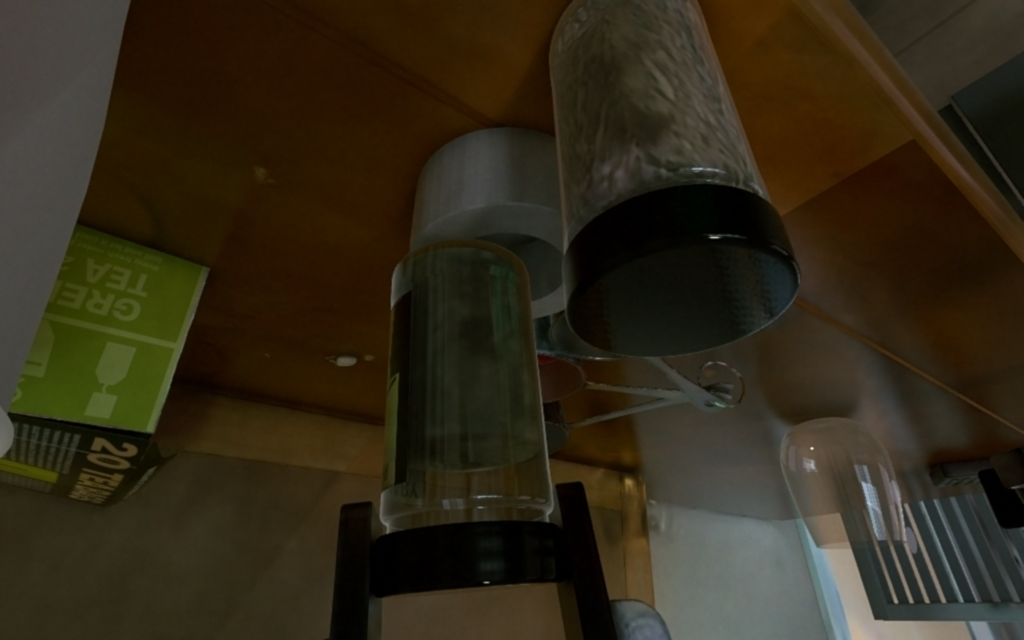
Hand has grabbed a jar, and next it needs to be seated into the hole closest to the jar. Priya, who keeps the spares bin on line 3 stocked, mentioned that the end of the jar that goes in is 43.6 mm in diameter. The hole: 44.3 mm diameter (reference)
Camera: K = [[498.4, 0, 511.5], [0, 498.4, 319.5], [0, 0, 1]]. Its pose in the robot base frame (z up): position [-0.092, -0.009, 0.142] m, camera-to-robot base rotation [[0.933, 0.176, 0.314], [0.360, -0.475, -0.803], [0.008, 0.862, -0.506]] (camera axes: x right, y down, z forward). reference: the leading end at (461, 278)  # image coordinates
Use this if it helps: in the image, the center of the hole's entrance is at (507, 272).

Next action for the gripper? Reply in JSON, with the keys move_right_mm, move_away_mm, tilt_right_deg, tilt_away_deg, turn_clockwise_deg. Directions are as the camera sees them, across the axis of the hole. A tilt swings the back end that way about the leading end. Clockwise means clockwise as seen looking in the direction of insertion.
{"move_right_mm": 15.6, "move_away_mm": 14.9, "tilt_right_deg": -4, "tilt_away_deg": -1, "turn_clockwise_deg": 0}

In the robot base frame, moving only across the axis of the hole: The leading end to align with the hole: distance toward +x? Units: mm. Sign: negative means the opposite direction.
19.4

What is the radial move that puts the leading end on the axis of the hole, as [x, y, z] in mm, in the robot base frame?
[19.4, -9.4, 0.0]

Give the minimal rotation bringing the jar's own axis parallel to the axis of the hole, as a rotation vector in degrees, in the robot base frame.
[0, -4, 0]
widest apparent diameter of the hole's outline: 122 px
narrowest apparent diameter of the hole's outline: 71 px
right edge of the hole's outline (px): (567, 274)
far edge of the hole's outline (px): (504, 304)
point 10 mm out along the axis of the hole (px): (507, 295)
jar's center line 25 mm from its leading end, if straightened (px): (457, 346)
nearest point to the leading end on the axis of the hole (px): (507, 303)
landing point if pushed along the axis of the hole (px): (463, 245)
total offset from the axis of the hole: 21.6 mm
